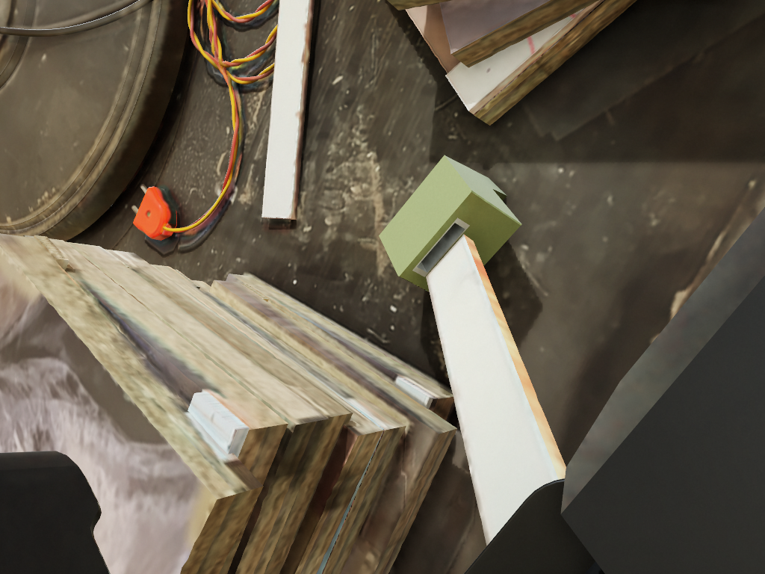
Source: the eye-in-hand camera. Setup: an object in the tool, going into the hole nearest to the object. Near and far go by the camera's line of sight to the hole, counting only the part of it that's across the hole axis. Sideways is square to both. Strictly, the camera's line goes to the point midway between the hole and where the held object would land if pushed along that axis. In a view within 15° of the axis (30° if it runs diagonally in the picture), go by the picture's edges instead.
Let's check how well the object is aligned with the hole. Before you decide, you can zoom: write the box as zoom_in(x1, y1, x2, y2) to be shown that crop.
zoom_in(380, 220, 610, 450)
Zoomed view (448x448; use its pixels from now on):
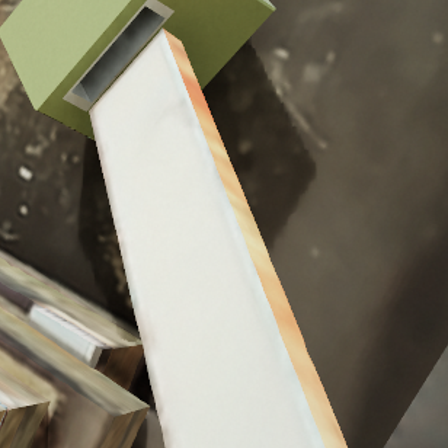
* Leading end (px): (134, 76)
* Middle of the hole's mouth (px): (117, 55)
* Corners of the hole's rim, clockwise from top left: (145, 5), (165, 18), (91, 102), (70, 91)
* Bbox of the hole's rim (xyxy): [70, 5, 165, 102]
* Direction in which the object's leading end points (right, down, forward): [-0.05, -0.49, 0.87]
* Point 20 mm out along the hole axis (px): (145, 101)
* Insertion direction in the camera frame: [-0.26, -0.59, 0.76]
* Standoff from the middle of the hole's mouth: 9.9 mm
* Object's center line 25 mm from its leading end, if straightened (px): (171, 138)
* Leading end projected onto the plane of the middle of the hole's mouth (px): (120, 54)
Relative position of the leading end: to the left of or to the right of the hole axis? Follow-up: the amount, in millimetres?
0.8 mm right
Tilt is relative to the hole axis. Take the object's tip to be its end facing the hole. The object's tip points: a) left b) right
b
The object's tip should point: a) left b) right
a
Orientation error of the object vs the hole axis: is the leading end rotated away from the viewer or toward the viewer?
Away
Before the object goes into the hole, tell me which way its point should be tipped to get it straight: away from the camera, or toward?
Toward
